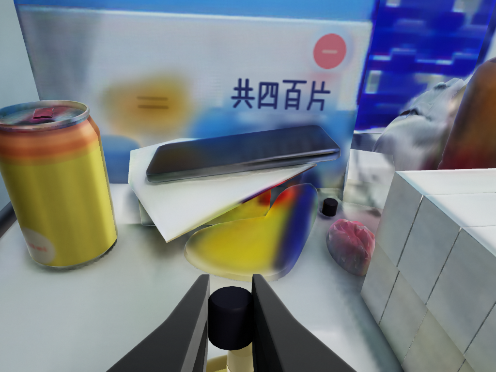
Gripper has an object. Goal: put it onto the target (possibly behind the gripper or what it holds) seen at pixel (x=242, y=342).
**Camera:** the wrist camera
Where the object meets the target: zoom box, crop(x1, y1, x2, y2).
crop(190, 272, 290, 372)
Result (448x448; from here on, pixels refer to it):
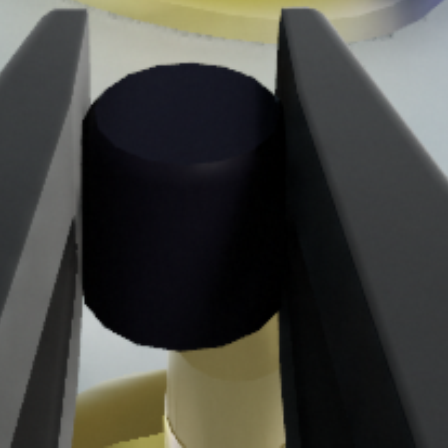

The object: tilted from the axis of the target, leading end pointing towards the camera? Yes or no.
Yes

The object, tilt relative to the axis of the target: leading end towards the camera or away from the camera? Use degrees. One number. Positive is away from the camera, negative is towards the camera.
-16

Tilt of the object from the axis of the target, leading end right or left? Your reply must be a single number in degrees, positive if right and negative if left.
1

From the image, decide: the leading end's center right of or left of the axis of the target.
Left

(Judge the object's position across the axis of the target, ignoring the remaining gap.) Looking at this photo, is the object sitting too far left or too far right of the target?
It's sitting too far left.

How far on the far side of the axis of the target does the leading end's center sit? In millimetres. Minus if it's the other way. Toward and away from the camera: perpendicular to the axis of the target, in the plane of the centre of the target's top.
-9.2

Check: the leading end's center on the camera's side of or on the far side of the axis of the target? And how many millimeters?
Camera's side, 9.2 mm

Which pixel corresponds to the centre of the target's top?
[236, 316]

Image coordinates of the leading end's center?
[184, 284]

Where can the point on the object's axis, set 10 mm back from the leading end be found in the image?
[186, 161]

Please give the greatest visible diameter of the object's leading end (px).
208 px

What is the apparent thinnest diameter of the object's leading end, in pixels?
137 px

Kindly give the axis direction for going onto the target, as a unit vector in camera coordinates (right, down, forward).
[-0.04, 0.87, 0.48]

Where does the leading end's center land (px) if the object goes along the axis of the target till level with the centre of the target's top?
[181, 420]

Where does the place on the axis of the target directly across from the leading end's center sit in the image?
[243, 182]

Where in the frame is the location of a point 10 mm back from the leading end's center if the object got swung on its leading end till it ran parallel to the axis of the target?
[187, 189]

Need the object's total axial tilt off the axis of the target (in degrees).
16°
